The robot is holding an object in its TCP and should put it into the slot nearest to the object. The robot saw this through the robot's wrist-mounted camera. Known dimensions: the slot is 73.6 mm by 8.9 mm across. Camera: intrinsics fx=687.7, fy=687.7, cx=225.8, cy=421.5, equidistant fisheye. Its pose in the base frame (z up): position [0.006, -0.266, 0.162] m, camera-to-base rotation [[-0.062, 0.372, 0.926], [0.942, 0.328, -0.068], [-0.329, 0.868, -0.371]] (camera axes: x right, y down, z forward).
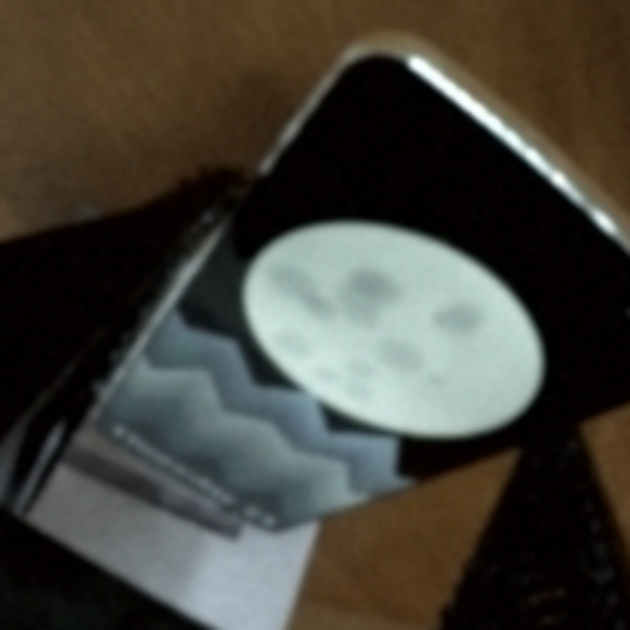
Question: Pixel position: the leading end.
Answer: [184, 475]

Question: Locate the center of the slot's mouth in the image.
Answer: [154, 493]

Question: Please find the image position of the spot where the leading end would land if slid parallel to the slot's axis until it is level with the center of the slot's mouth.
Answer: [160, 490]

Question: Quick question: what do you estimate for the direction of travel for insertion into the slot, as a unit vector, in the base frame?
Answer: [0.95, -0.30, 0.00]

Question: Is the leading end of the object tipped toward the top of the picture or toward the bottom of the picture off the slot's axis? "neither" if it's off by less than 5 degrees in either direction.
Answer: neither

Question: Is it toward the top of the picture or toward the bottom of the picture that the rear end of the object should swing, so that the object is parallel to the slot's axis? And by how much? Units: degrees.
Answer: 2 degrees down

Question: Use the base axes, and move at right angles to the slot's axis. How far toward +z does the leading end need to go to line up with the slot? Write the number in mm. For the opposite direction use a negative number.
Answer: 2

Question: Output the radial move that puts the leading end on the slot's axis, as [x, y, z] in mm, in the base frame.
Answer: [-0.5, -1.6, 1.9]

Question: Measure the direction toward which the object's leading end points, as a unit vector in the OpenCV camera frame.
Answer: [-0.37, 0.29, 0.88]

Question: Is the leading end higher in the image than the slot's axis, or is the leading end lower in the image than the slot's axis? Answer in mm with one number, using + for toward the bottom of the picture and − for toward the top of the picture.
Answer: -1

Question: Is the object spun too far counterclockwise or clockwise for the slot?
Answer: Clockwise

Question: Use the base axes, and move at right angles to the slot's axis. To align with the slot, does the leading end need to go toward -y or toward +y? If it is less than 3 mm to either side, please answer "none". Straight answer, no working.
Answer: none

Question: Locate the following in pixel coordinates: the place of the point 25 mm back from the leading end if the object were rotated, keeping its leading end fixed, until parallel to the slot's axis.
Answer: [209, 459]

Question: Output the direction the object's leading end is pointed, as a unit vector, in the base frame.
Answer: [0.95, -0.32, 0.04]

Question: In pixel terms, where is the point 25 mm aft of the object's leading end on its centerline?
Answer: [211, 456]
